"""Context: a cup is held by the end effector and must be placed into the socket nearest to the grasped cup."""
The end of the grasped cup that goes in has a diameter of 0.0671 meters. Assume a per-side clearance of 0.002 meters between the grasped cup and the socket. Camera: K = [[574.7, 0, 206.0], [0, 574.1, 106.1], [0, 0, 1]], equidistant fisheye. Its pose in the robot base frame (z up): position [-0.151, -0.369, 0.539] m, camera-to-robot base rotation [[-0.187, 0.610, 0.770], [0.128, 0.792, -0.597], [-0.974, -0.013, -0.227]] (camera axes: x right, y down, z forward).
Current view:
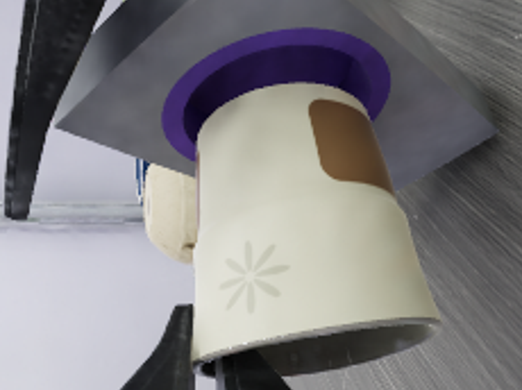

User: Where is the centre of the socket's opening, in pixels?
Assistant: [279, 111]

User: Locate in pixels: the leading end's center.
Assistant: [284, 133]

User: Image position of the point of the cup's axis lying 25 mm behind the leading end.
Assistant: [293, 192]

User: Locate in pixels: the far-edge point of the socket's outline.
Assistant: [290, 157]

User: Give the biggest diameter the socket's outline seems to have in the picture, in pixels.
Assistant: 193

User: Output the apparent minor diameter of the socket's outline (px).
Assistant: 111

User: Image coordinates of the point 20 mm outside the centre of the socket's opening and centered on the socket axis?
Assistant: [290, 156]

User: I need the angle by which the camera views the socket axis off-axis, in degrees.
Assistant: 55

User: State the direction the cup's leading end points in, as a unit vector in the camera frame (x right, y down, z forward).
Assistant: [-0.06, -0.80, 0.60]

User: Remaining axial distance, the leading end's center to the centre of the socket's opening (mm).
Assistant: 6 mm

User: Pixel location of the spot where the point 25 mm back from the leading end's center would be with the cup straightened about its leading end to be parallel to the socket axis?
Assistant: [298, 191]

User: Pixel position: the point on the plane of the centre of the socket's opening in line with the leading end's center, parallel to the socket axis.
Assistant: [280, 120]

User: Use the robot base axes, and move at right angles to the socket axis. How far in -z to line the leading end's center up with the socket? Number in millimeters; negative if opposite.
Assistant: -3

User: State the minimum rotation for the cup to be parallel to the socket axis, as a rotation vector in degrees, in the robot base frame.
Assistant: [-4, 0, 1]

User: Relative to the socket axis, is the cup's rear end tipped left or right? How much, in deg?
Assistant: 4° left

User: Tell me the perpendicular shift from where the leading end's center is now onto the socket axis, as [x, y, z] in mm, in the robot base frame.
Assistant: [-5.8, 0.0, 2.5]

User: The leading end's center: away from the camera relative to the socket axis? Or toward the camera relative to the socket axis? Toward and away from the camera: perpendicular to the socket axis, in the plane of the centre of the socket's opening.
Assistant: away

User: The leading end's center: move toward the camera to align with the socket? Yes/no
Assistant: yes
